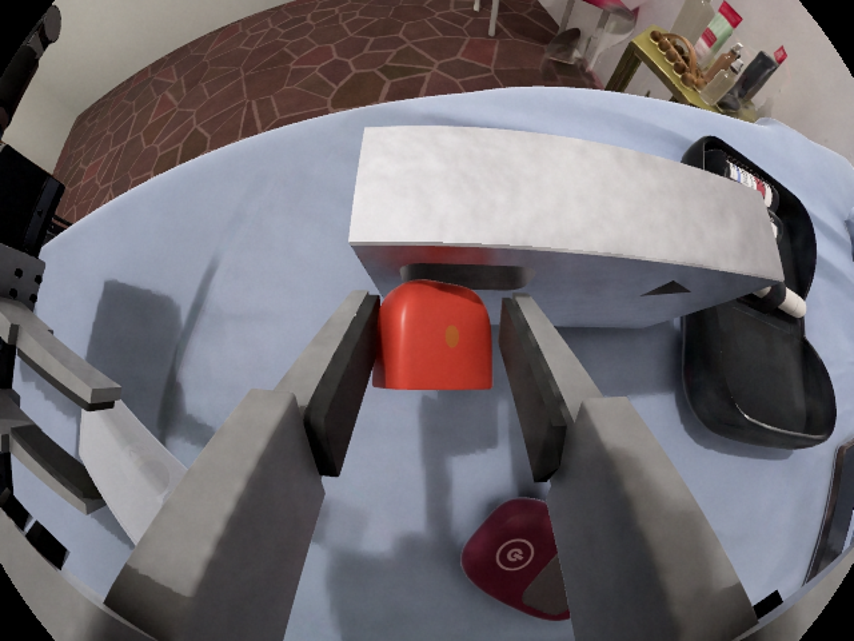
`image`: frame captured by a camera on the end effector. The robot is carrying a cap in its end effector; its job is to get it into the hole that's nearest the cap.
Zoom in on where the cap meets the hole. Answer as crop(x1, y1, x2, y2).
crop(280, 150, 600, 470)
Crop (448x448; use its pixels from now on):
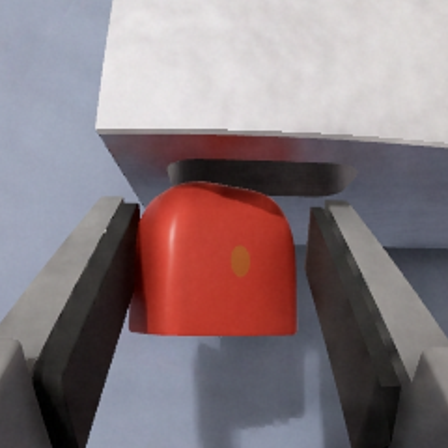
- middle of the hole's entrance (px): x=261, y=180
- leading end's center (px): x=216, y=190
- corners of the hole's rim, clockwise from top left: x=163, y=158, x=366, y=165, x=336, y=198, x=174, y=193
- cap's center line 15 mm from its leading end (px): x=215, y=274
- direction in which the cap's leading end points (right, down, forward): [0.02, -0.98, 0.17]
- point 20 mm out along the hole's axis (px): x=260, y=290
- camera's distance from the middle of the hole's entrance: 8.6 cm
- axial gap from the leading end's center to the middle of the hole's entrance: 0.0023 m
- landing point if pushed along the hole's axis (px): x=217, y=178
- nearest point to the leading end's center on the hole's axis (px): x=261, y=192
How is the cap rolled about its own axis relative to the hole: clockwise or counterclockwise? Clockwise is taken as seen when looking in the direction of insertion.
clockwise
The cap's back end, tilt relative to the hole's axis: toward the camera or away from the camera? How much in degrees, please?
0°
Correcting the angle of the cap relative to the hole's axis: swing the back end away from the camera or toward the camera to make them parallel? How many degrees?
0°
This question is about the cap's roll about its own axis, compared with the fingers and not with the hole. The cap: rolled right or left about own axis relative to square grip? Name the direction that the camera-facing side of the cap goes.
right
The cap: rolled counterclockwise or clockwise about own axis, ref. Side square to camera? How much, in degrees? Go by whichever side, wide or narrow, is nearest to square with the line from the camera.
30° clockwise
